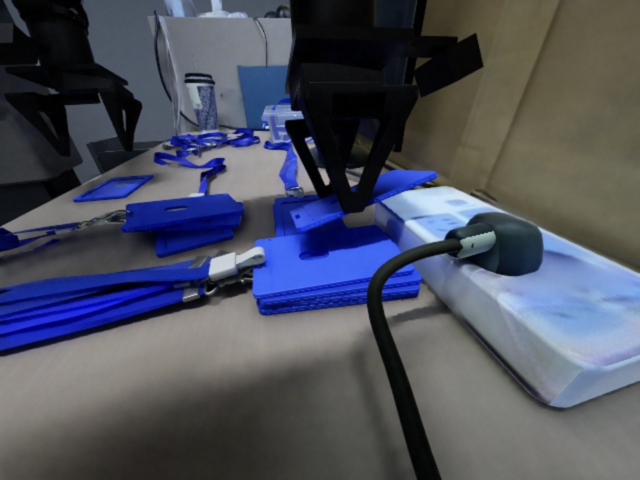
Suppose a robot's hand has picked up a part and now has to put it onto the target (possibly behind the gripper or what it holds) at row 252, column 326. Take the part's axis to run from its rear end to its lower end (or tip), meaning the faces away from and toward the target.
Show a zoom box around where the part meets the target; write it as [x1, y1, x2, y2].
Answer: [190, 100, 510, 420]
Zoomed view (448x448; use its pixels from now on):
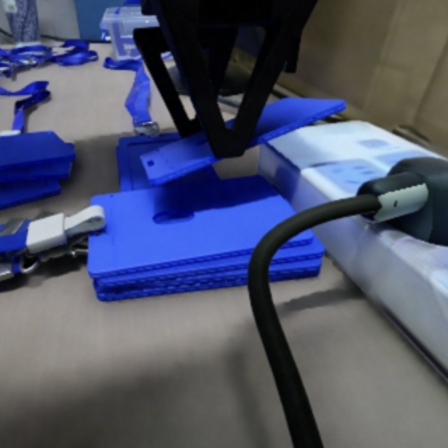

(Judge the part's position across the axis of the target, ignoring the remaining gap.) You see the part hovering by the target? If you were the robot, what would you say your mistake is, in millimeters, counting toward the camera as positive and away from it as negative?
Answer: -40.8 mm

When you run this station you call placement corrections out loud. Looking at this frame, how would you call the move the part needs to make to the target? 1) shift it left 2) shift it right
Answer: 1

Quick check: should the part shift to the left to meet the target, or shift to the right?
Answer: It should shift to the left.

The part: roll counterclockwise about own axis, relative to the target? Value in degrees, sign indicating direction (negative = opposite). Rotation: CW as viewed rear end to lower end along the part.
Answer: 2

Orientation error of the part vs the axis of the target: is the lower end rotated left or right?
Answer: Right

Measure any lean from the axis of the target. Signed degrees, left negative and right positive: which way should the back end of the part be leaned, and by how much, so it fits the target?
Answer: +19°

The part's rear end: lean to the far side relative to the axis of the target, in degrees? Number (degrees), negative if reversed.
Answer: 8

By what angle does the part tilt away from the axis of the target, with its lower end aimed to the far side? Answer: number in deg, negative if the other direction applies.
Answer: -8
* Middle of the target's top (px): x=191, y=214
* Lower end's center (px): x=231, y=138
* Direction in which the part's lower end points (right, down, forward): [0.34, 0.88, 0.34]
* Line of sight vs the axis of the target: 56°
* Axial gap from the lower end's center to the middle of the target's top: 27.5 mm
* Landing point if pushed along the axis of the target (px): x=230, y=179
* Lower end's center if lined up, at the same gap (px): x=190, y=168
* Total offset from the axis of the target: 46.4 mm
